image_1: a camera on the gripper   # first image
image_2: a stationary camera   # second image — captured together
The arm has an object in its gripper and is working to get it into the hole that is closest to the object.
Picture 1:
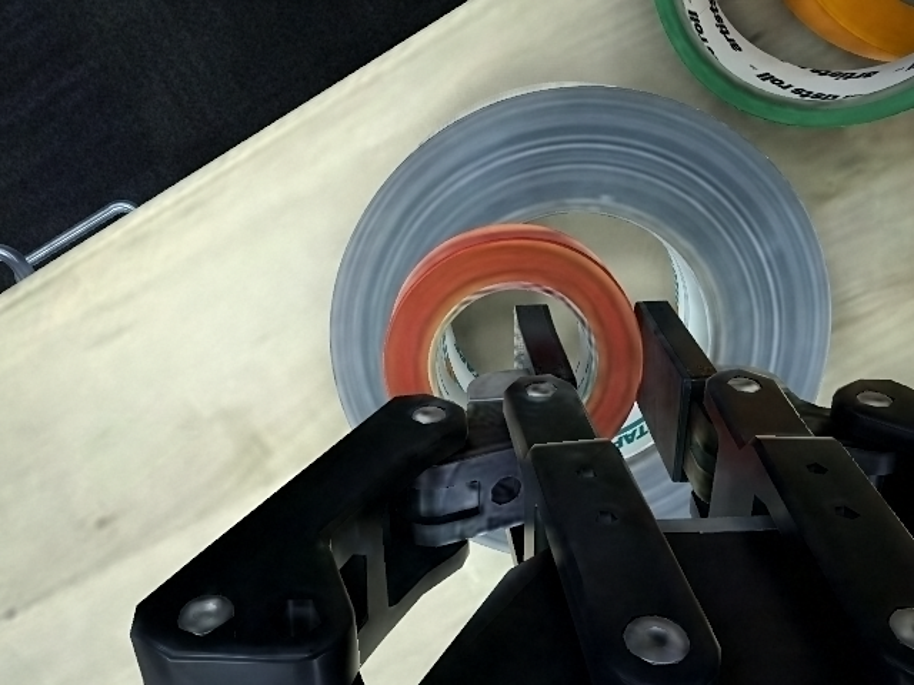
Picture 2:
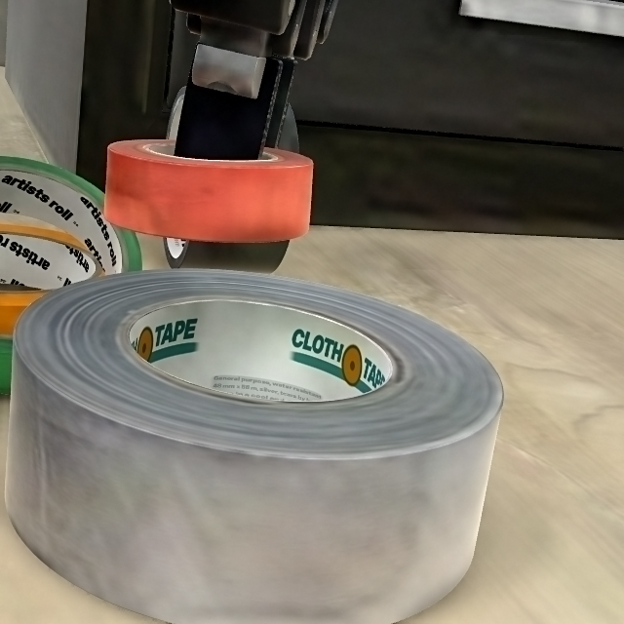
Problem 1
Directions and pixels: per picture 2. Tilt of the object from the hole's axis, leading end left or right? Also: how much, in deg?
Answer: Right, 3°
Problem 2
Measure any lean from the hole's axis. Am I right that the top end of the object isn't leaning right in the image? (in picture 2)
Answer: Yes
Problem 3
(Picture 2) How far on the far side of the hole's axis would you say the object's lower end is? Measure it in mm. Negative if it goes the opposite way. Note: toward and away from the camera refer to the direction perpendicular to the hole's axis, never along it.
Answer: -14.6
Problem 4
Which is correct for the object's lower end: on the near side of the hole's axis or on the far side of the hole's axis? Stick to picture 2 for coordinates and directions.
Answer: Near side
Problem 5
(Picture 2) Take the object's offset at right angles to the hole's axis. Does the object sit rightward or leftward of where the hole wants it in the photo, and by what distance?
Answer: Leftward, 19.1 mm
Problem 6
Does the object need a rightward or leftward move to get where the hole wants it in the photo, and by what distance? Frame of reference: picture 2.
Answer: Rightward, 19.1 mm
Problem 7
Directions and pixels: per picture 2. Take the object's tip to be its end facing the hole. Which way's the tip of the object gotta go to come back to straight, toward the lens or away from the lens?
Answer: Away
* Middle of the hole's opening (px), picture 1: (572, 347)
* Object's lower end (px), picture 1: (508, 340)
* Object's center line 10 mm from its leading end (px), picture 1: (512, 353)
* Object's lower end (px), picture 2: (206, 222)
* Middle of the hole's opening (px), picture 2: (261, 346)
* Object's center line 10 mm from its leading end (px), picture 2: (209, 184)
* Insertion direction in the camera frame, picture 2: [-0.14, 0.94, 0.33]
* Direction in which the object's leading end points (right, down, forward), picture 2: [-0.09, 0.97, 0.25]
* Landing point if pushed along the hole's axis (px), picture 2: (191, 357)
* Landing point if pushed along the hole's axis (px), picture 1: (508, 293)
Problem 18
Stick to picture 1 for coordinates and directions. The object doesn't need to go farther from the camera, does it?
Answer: Yes, it does.
